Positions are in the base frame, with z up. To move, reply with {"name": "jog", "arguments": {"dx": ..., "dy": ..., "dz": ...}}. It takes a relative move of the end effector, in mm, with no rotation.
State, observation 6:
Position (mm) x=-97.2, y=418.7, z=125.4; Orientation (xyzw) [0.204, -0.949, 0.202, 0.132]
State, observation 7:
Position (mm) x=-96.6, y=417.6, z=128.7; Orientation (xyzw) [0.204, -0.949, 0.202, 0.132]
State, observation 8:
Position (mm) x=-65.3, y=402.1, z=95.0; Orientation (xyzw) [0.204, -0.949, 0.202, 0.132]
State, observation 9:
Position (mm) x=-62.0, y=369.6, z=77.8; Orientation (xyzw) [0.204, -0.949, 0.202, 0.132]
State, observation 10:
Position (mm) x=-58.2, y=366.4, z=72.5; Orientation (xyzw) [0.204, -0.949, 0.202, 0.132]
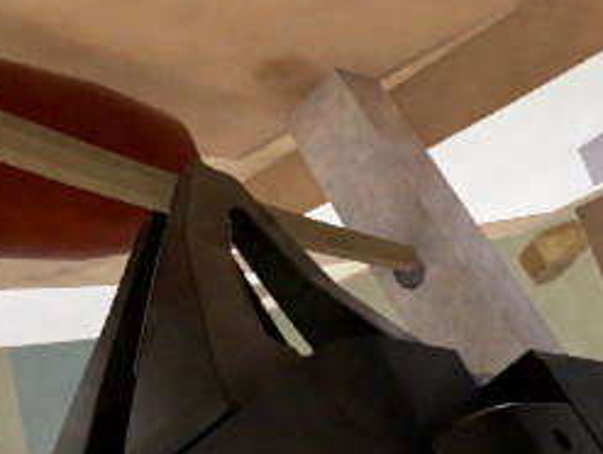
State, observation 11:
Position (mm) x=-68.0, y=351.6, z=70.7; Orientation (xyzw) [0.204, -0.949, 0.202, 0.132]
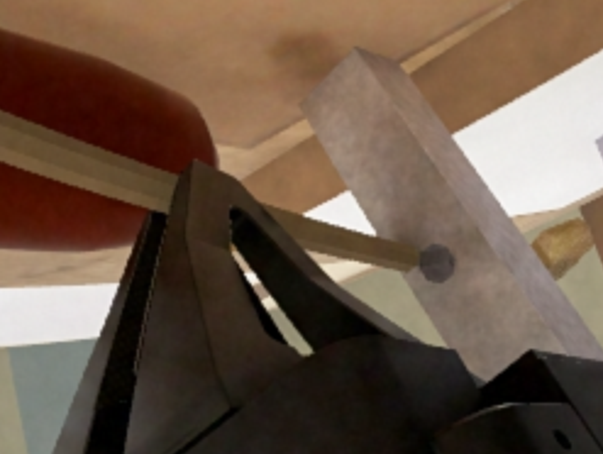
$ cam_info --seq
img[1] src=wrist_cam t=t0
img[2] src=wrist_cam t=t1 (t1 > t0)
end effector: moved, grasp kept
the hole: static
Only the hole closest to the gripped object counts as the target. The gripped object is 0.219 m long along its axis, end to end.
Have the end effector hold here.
{"name": "jog", "arguments": {"dx": 0.0, "dy": 0.0, "dz": 0.0}}
